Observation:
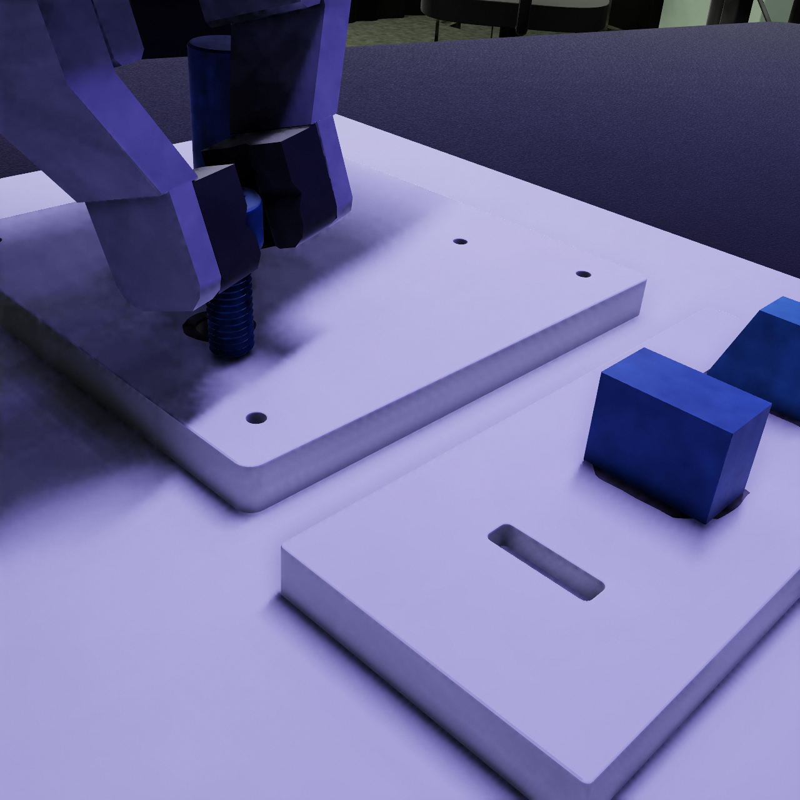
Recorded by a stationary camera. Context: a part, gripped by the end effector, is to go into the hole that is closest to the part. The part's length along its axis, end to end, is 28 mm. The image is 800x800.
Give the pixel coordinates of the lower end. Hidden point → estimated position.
(232,346)

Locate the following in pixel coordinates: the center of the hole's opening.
(219,325)

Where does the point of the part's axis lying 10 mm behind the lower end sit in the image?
(229,297)

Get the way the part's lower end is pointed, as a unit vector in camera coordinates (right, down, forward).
[-0.05, 0.81, 0.58]

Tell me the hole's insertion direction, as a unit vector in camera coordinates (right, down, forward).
[-0.06, 0.85, 0.53]

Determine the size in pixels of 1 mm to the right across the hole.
5.5

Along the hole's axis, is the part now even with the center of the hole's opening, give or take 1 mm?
Yes

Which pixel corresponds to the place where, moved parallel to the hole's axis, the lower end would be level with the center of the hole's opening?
(232,349)

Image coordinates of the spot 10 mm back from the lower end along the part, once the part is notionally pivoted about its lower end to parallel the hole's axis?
(230,295)

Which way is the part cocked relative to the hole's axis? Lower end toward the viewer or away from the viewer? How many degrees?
3° away

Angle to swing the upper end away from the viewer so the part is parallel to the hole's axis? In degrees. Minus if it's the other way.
3

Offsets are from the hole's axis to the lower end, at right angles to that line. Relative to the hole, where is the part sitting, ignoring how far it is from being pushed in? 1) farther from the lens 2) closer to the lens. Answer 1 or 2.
2

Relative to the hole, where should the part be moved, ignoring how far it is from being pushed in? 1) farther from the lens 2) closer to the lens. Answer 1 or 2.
1

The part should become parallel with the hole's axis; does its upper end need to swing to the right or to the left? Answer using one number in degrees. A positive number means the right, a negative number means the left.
1

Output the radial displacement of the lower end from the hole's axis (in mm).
9.5
